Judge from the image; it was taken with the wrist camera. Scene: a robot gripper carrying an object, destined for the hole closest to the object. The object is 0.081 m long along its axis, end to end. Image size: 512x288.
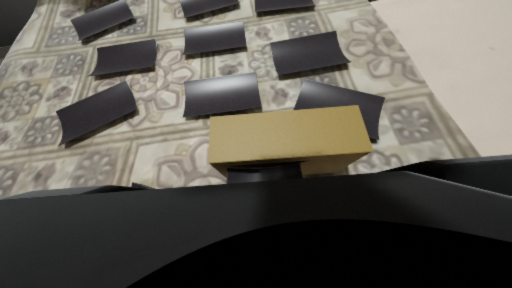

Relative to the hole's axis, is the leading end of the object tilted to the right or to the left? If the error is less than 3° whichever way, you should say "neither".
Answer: neither
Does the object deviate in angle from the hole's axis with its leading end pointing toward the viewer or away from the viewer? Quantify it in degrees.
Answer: 8° away
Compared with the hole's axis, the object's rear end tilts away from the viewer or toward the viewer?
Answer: Toward
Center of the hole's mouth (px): (268, 165)
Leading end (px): (263, 167)
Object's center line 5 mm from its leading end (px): (263, 174)
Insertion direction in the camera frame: [-0.06, -0.92, 0.38]
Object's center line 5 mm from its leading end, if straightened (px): (263, 174)
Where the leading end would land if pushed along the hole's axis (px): (263, 165)
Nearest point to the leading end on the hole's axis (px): (268, 166)
